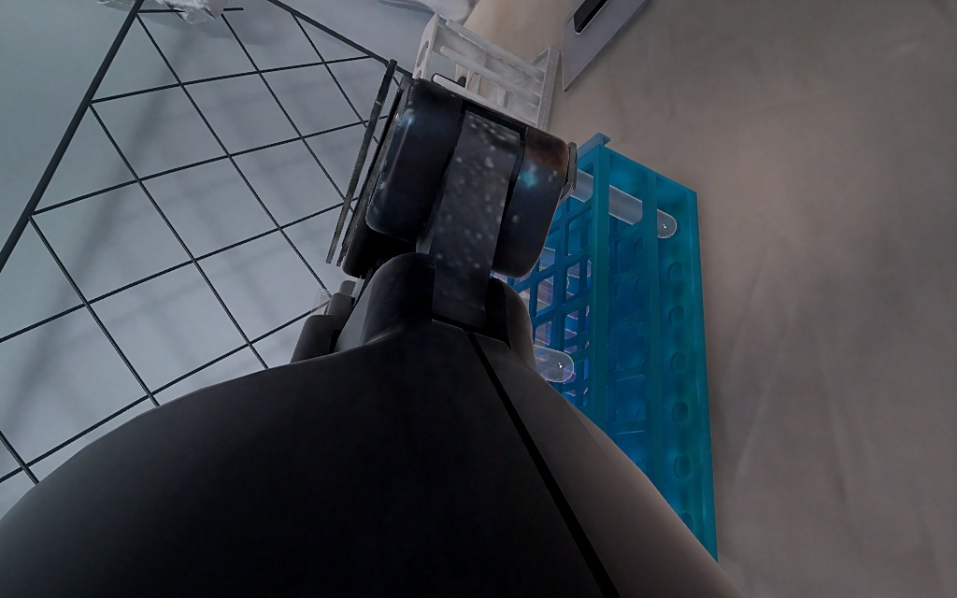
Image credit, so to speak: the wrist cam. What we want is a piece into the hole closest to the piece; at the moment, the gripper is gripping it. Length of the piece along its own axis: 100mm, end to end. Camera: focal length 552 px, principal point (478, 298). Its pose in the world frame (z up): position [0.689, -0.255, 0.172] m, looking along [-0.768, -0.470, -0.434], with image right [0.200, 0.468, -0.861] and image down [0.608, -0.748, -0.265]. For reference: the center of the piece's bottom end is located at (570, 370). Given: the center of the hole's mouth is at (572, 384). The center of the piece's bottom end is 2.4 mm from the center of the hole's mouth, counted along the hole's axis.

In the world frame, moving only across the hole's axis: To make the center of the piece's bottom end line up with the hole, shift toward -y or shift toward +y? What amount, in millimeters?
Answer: 4 mm -y
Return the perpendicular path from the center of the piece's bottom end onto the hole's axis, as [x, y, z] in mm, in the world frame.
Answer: [3.2, -4.2, 0.0]
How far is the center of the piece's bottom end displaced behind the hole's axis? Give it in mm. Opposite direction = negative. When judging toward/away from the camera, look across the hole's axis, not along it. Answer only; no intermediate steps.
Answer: 0
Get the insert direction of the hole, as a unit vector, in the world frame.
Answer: [0.00, 0.00, -1.00]
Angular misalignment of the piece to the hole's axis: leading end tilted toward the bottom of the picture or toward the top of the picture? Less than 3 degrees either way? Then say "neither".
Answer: neither
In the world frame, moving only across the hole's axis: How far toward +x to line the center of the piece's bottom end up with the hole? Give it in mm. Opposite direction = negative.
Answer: 3
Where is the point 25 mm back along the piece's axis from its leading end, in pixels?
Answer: (516, 356)
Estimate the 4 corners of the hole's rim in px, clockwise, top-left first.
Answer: (558, 365), (588, 356), (587, 405), (556, 411)
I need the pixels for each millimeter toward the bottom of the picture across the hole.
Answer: 2.6
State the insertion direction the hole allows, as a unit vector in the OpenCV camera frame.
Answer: [0.86, 0.27, 0.43]
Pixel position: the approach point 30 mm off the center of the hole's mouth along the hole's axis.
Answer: (508, 368)
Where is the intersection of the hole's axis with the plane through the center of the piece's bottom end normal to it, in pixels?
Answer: (567, 383)
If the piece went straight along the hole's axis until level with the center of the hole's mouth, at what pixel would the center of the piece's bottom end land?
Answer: (575, 371)
